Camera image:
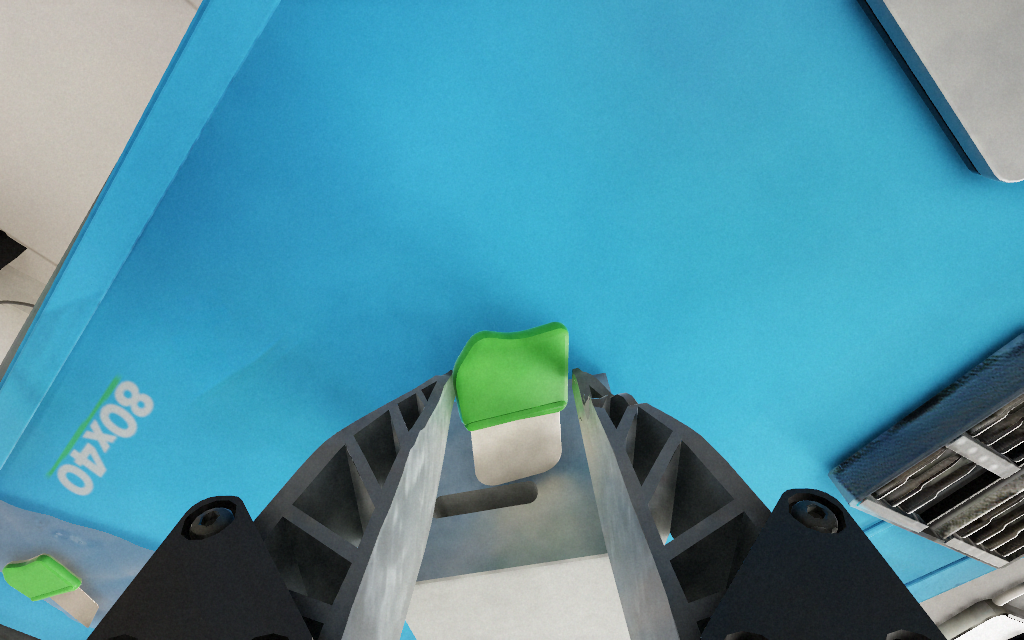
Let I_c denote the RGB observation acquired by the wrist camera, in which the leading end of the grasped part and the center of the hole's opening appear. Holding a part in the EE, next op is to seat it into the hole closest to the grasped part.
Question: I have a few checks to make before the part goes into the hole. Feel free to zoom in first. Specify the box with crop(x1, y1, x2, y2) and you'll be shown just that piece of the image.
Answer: crop(360, 280, 690, 610)
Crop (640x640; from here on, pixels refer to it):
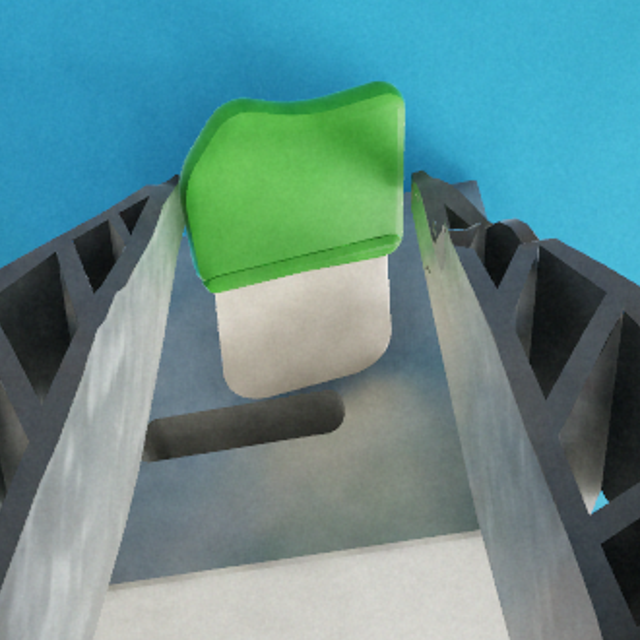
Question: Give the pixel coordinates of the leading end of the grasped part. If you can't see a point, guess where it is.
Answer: (311, 384)
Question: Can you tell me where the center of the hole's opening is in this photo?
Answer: (240, 425)
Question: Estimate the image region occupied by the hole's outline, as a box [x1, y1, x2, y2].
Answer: [133, 387, 345, 465]
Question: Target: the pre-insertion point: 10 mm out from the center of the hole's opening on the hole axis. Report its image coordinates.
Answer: (221, 376)
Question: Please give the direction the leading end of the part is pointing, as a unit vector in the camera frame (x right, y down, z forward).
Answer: [0.07, 0.88, 0.47]
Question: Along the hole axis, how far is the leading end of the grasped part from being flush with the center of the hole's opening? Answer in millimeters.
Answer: 2.3 mm
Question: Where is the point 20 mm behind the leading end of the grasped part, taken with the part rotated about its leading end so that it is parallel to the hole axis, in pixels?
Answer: (277, 280)
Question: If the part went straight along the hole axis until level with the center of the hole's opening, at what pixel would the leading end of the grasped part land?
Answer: (315, 395)
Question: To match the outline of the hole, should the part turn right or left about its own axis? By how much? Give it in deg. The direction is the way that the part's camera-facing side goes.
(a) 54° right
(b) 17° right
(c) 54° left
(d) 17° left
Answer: d
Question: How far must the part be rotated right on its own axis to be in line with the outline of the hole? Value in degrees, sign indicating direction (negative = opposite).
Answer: -17
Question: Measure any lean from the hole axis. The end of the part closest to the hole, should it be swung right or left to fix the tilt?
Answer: It should be swung right.
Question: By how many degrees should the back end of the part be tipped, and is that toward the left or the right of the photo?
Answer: 9°, toward the left.
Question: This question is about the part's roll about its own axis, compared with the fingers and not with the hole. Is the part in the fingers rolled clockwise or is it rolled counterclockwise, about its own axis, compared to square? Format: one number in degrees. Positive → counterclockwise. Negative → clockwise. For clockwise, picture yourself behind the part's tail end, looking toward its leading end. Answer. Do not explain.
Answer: 16
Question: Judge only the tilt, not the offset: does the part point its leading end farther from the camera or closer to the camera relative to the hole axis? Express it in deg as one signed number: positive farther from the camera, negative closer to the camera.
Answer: 3
